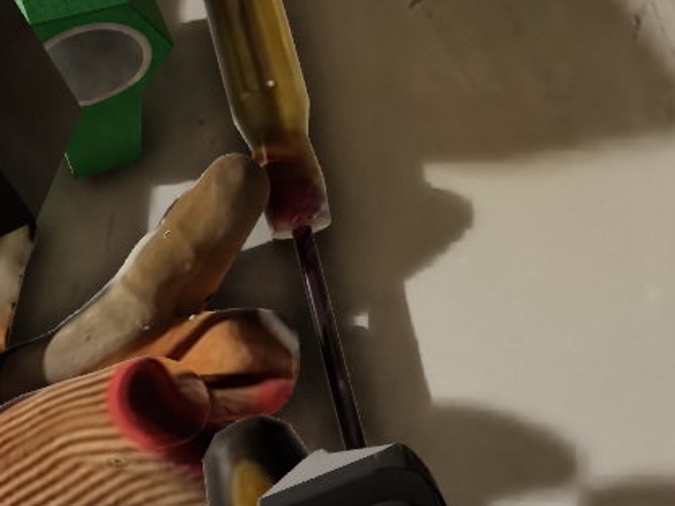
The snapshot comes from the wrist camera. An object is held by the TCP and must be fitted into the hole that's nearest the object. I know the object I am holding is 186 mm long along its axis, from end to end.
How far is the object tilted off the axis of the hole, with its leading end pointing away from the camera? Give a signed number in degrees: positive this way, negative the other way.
0
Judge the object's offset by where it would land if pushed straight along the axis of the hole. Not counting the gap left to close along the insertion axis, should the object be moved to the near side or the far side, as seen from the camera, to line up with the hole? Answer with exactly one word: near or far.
near
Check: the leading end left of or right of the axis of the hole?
right
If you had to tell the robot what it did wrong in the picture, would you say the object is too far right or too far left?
I'd say it's too far right.
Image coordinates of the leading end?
(237, 420)
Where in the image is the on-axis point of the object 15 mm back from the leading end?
(262, 483)
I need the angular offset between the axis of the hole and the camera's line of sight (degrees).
54 degrees
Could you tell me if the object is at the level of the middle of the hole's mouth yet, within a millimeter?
no
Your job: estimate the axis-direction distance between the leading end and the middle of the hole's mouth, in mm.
99 mm
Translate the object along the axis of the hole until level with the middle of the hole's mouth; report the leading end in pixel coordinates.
(107, 75)
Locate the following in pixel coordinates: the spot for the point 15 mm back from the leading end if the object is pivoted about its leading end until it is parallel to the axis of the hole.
(261, 484)
